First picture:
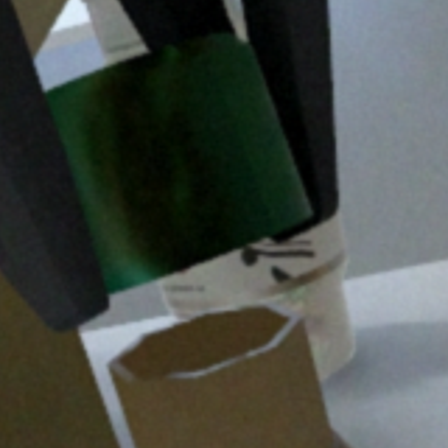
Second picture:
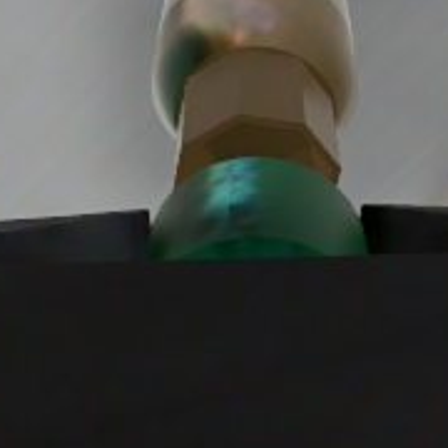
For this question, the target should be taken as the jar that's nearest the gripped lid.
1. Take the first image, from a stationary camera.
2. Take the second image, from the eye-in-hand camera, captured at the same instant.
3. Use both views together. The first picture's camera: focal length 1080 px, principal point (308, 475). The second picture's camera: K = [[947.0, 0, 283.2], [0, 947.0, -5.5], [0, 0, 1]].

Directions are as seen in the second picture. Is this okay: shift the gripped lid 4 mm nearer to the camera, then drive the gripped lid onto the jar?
Not yet. Tilt the gripped lid's back end 10 degrees further from the camera, pivoting on its leading end. Then make that move, and push it straight on.
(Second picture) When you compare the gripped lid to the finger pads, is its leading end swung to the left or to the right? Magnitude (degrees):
Can't tell exactly from this view: somewhere between 73 degrees left and 13 degrees right. I'd look again from closer, or from another side.
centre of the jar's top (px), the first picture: (203, 339)
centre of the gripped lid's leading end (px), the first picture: (192, 257)
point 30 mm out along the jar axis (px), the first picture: (134, 109)
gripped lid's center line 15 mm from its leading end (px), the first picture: (147, 139)
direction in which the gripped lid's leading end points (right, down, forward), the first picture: [0.33, 0.90, 0.28]
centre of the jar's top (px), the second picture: (255, 184)
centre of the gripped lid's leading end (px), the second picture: (257, 253)
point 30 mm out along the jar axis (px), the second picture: (259, 333)
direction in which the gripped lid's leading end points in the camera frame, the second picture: [-0.04, -0.29, 0.95]
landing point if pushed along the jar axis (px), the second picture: (256, 202)
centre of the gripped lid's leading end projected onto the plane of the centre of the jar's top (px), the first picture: (217, 342)
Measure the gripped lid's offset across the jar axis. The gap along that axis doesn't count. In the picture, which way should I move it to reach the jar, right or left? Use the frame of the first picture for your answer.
left
